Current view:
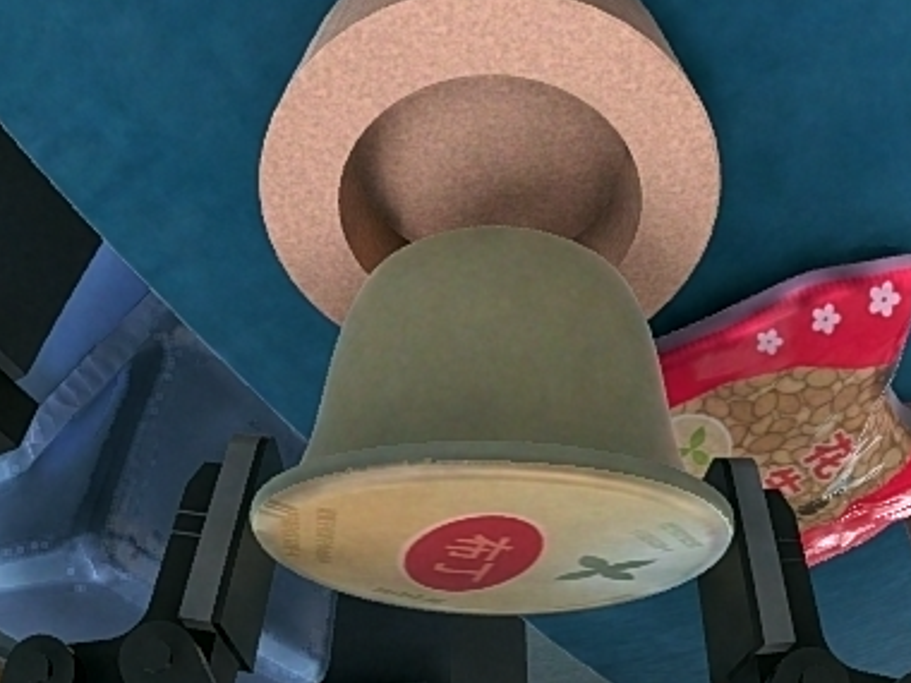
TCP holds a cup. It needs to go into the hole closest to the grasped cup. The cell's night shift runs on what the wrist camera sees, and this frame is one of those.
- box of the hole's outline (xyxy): [339, 74, 640, 325]
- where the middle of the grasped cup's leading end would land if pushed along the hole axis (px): (495, 254)
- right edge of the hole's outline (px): (641, 212)
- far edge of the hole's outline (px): (492, 325)
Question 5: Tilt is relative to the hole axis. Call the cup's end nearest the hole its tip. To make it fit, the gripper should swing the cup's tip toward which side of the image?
Left
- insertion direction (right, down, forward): [0.00, -0.64, 0.77]
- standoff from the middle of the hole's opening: 19.1 mm
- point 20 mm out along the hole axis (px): (491, 276)
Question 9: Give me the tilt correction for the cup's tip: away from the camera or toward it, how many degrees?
Away from the camera, 10°
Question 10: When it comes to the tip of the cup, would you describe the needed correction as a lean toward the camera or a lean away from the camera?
Away
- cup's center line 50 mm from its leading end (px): (491, 561)
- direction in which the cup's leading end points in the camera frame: [0.03, -0.77, 0.64]
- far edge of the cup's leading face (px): (498, 385)
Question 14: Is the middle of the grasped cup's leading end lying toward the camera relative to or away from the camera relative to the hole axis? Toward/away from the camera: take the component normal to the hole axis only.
away
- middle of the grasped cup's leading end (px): (496, 314)
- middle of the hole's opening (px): (490, 214)
